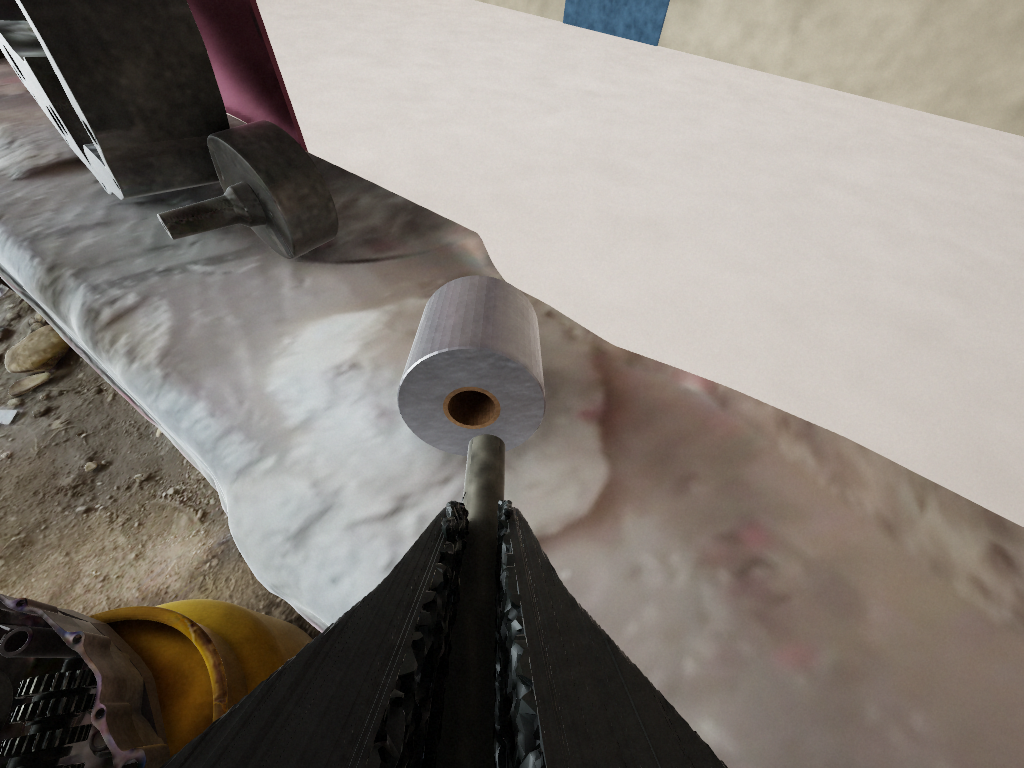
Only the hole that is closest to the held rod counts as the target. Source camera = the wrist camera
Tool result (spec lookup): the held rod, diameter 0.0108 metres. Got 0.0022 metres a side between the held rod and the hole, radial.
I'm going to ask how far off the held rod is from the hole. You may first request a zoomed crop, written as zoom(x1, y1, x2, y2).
zoom(340, 340, 600, 600)
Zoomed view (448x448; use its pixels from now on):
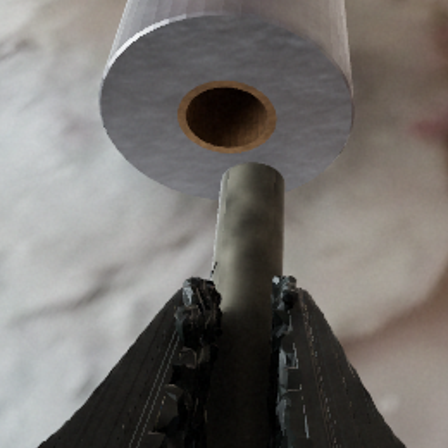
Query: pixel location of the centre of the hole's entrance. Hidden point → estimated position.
(227, 118)
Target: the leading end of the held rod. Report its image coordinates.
(253, 180)
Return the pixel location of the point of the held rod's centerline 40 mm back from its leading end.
(237, 424)
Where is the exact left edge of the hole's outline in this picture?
(185, 115)
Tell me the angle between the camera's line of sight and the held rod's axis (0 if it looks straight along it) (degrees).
52.0°
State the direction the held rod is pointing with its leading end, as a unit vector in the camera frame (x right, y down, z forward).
[0.01, -0.69, 0.73]
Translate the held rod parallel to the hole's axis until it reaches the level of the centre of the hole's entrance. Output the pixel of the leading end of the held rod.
(257, 122)
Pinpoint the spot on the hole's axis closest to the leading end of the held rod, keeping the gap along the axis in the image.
(220, 175)
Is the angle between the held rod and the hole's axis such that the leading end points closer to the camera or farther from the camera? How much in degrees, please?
closer, 4.1°
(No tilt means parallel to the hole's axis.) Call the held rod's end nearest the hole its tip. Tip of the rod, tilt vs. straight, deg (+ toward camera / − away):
4.1°
